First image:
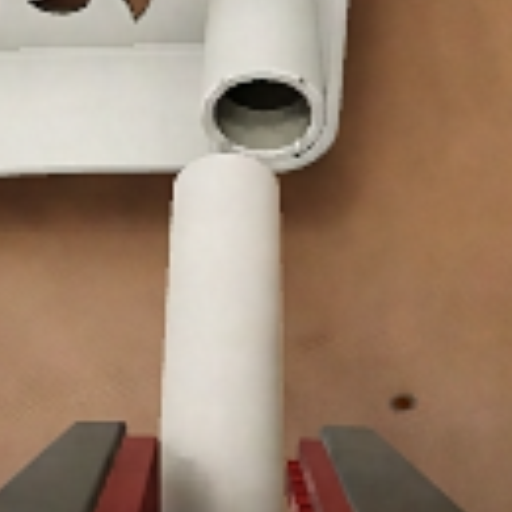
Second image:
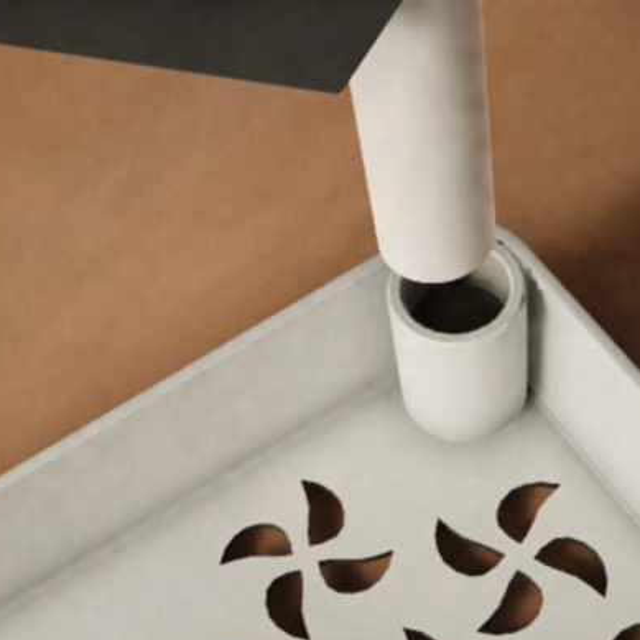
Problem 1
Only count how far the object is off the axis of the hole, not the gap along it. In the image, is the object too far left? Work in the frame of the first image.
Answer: Yes
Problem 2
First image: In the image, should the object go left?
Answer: No
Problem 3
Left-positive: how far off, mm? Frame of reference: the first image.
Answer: 4.1 mm
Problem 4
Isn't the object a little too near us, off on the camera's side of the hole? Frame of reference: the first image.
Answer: Yes
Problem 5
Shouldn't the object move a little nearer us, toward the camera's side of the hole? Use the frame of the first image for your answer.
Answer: No
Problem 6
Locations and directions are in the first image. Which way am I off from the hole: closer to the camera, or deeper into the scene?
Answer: Closer to the camera.
